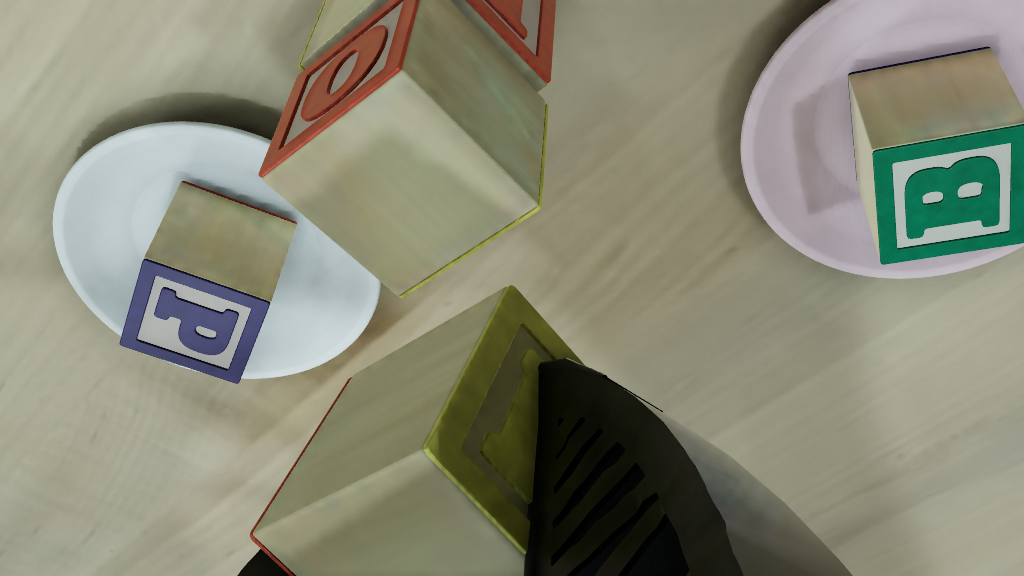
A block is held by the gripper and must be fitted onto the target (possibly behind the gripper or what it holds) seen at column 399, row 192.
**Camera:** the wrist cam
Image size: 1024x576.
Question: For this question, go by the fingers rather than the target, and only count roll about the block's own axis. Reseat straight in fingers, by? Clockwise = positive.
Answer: +1.5°

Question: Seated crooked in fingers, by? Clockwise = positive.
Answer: -1.5°

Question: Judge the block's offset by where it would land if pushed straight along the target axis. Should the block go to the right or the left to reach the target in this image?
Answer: The left

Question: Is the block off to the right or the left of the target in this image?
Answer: The right

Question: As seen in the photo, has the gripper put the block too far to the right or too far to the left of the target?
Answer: It has put it too far to the right.

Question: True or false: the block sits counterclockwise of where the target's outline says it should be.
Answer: True.

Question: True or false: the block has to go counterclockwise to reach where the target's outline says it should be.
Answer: False.

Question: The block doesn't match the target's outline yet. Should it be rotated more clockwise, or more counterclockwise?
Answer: It should be rotated more clockwise.

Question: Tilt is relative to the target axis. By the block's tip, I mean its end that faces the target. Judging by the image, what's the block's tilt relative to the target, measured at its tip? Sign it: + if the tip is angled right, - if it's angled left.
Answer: 13.9°

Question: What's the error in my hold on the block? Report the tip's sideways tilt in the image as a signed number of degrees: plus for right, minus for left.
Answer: 13.9°

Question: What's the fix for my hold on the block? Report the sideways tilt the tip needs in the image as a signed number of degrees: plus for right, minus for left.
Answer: -13.9°

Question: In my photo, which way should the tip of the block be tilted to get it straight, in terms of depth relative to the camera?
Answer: Toward the camera

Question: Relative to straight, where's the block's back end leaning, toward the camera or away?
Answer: It's leaning toward the camera.

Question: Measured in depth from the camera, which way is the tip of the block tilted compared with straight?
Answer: Away from the camera

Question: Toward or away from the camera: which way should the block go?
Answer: Toward the camera

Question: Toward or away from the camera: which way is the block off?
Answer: Away from the camera

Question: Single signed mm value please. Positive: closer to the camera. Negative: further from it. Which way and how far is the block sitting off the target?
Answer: -7
